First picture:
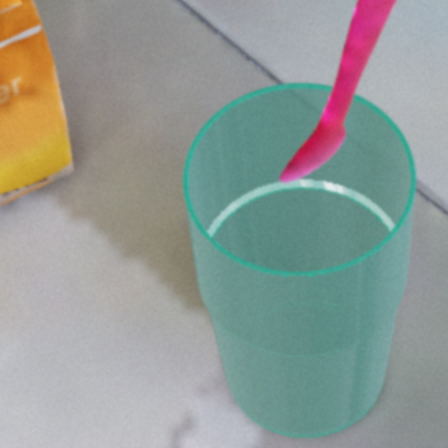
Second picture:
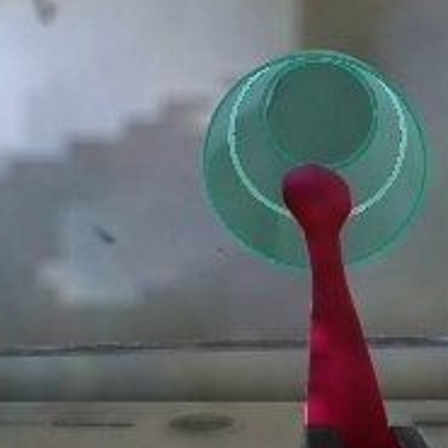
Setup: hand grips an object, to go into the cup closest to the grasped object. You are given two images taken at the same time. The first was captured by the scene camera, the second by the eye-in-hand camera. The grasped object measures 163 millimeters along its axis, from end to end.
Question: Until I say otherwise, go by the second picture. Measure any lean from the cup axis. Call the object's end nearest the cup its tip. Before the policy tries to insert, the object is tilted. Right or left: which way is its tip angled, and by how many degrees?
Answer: Left, 5 degrees
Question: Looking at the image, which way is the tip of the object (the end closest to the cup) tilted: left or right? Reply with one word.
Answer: left
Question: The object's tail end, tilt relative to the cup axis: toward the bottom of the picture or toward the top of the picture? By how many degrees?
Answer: Down, 14°
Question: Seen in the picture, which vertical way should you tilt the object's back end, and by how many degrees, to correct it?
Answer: Up, 14°
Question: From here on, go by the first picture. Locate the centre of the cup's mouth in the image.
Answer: [299, 177]
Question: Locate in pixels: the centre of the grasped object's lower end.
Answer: [299, 175]
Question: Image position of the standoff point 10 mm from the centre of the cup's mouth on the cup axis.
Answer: [298, 161]
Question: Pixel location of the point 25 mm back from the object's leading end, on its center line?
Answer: [313, 145]
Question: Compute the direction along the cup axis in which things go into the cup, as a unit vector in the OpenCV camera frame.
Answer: [0.06, 0.56, 0.83]
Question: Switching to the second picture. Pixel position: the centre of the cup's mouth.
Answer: [314, 165]
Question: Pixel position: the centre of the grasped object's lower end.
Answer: [314, 165]
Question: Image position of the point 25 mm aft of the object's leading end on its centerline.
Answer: [318, 196]
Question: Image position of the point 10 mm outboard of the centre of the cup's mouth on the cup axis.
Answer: [313, 171]
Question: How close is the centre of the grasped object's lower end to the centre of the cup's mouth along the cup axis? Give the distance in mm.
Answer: 1.0 mm
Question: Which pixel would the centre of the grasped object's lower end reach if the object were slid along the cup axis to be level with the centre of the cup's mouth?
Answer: [314, 165]
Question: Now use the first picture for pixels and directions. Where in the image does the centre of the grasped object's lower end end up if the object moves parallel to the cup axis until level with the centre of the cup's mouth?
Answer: [299, 177]
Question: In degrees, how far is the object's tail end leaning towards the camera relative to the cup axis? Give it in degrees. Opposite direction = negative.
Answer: 7
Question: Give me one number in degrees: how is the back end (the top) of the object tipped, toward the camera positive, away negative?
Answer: +7°
